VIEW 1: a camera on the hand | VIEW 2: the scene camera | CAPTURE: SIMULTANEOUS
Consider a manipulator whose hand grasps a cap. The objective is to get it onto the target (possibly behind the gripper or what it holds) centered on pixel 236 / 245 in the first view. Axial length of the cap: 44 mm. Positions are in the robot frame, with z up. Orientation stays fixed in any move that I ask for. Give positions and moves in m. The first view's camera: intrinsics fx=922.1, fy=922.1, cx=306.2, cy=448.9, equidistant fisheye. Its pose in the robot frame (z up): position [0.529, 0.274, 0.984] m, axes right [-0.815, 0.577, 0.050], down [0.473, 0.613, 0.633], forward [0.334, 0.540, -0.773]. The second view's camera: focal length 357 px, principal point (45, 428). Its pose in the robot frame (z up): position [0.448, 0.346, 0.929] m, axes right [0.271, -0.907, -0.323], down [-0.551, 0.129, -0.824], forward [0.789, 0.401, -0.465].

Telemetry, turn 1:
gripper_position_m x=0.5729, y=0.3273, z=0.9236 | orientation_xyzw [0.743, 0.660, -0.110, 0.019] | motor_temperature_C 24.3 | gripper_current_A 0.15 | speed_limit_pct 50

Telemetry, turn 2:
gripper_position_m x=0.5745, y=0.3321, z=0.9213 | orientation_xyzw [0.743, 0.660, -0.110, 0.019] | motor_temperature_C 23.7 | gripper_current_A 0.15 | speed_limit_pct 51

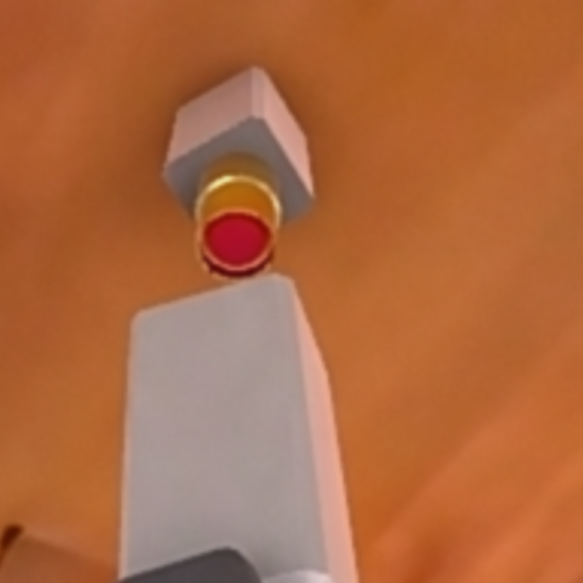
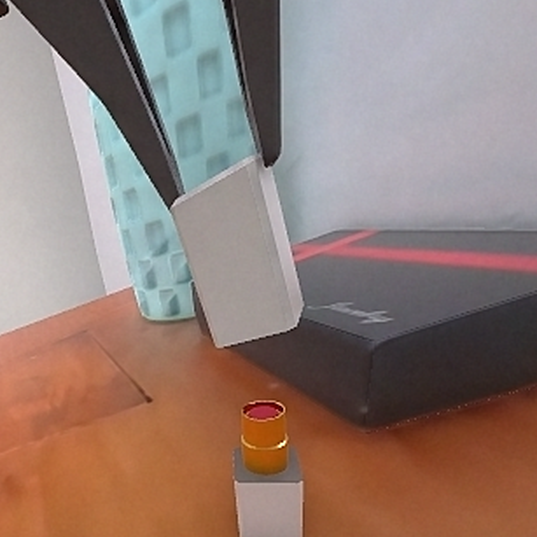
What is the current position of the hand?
x=0.5745, y=0.3321, z=0.9213
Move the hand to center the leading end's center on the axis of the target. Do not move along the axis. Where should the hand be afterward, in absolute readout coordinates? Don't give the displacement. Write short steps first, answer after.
Now at x=0.5745, y=0.3321, z=0.9213
Move by x=-0.0001, y=0.0001, z=0.0000
x: 0.5745 - 0.0001 = 0.5744
y: 0.3321 + 0.0001 = 0.3322
z: 0.9213 + 0.0000 = 0.9213
=> x=0.5744, y=0.3322, z=0.9213
